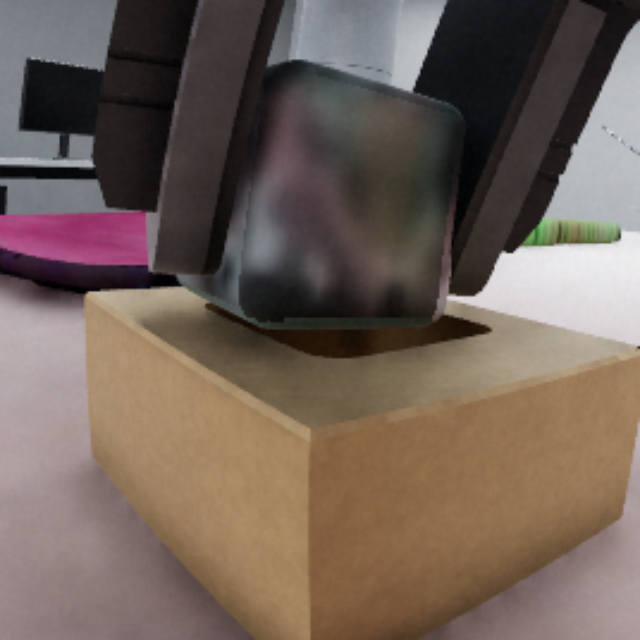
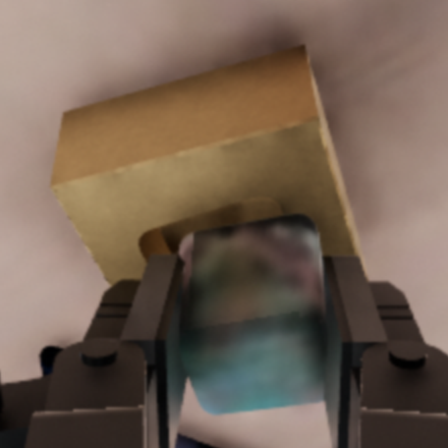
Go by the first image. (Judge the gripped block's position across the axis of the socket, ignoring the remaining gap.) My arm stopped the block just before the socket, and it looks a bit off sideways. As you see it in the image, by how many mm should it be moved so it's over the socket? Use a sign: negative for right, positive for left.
-5.1 mm

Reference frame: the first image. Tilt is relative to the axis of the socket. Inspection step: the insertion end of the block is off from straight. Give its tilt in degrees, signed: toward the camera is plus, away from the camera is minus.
3°

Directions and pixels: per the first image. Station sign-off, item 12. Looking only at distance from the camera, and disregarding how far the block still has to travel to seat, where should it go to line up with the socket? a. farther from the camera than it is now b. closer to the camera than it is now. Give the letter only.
a

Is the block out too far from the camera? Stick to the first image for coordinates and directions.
No

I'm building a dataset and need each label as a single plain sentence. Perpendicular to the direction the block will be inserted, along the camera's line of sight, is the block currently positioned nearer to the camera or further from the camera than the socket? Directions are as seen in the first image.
It is positioned nearer to the camera.

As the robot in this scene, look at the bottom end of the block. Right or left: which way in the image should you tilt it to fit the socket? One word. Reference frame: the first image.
right

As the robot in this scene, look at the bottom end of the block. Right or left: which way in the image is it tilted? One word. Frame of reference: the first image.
left
